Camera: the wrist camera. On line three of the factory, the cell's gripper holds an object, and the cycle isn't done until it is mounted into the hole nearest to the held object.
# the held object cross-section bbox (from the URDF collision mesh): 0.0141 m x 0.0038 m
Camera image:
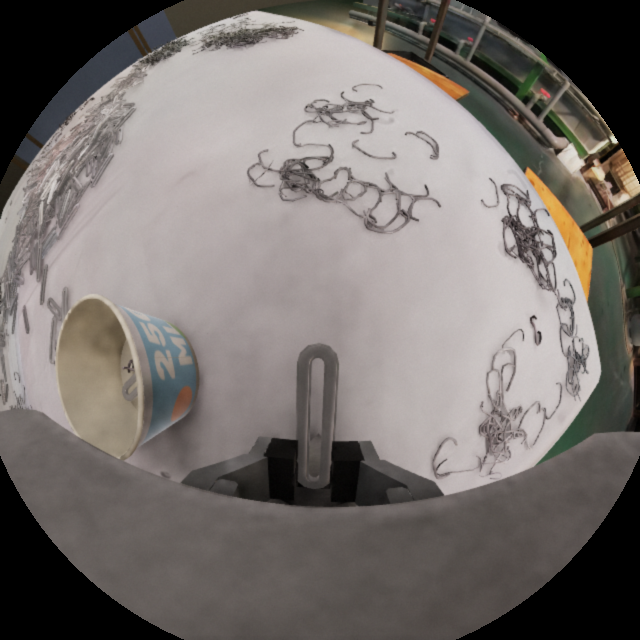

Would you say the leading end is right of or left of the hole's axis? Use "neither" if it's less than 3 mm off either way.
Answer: neither
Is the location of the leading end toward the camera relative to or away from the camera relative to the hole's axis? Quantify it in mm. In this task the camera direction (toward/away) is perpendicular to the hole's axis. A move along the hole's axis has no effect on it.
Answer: toward, 3 mm
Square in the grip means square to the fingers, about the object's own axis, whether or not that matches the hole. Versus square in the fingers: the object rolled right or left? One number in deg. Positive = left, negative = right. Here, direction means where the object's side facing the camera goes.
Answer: 1
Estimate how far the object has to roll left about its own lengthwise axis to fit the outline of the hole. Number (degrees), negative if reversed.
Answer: 0
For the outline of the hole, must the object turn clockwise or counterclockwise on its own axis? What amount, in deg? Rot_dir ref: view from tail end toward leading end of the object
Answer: 0°
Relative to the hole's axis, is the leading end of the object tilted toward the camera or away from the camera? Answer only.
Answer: away
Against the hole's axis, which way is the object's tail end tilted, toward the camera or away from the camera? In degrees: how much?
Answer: toward, 6°
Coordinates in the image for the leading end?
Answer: [313, 487]
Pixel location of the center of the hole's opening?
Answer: [313, 484]
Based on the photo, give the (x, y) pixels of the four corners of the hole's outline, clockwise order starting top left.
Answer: [295, 480], [332, 482], [332, 489], [293, 486]
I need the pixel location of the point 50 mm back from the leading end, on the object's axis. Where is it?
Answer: [317, 372]
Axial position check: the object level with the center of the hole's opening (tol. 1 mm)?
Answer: yes
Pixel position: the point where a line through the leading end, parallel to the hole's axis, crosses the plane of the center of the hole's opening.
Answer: [313, 488]
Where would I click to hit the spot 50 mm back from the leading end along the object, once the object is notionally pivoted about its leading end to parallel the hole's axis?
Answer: [318, 369]
